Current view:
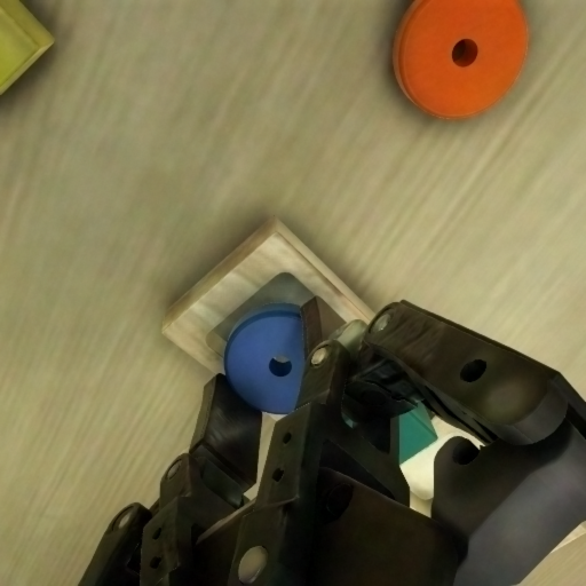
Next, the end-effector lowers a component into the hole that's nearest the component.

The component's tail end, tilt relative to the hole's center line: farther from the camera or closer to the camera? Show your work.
If it were straight, the component would be seen about 36° from end-on
It's seen about 26° from end-on
Its tail end leans 36 - 26 = 10° closer to the camera, so its leading end points farther from the camera
Final answer: Closer
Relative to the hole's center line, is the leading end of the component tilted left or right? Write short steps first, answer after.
Leading end at [282, 352]
10 mm back along its center line: [280, 365]
If it were straight, that would be at [284, 370]
The difference has a component of 4.0 px left
At about 3.07 px/mm, that's 4.0 / 3.07 = 1.3 mm
Its tail end leans asin(1.3 / 10) = 7° that way, so its leading end points right
Final answer: Right
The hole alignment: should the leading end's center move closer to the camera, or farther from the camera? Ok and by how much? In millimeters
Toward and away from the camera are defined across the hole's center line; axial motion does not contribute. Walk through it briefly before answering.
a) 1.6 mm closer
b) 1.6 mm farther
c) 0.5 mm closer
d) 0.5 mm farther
Leading end at [282, 352], hole at [281, 338]
Gap along the axis ≈ 6.0 mm
Pushed straight in, it lands at [281, 342]
Its miss has a component of 3.7 px farther from the camera
Scale that way ≈ 2.36 px/mm
Offset = 3.7 / 2.36 = 1.6 mm
Final answer: a
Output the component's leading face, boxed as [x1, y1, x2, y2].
[227, 300, 337, 400]
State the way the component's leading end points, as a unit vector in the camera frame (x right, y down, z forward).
[0.06, -0.34, 0.94]
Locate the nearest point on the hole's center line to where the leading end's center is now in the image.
[282, 348]
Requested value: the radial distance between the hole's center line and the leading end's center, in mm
1.6
